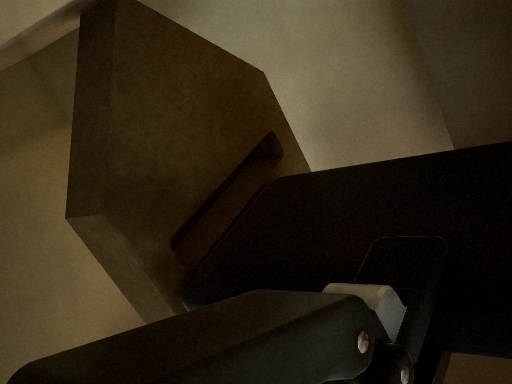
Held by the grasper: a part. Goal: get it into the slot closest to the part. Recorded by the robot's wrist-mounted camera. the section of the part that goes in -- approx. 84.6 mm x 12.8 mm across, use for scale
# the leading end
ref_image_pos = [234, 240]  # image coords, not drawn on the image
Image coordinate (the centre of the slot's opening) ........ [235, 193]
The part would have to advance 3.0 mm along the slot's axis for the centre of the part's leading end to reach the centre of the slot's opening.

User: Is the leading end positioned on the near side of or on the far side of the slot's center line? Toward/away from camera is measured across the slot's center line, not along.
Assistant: near side
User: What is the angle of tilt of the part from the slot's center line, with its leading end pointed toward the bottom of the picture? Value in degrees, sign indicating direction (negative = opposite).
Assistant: 1
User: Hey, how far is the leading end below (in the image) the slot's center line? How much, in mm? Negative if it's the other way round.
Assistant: 21.1
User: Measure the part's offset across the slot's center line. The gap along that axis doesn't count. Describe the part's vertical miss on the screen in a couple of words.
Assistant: Too far down
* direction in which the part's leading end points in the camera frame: [-0.74, 0.10, 0.66]
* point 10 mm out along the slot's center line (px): [251, 191]
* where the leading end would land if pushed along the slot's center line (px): [229, 240]
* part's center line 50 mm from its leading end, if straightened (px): [329, 236]
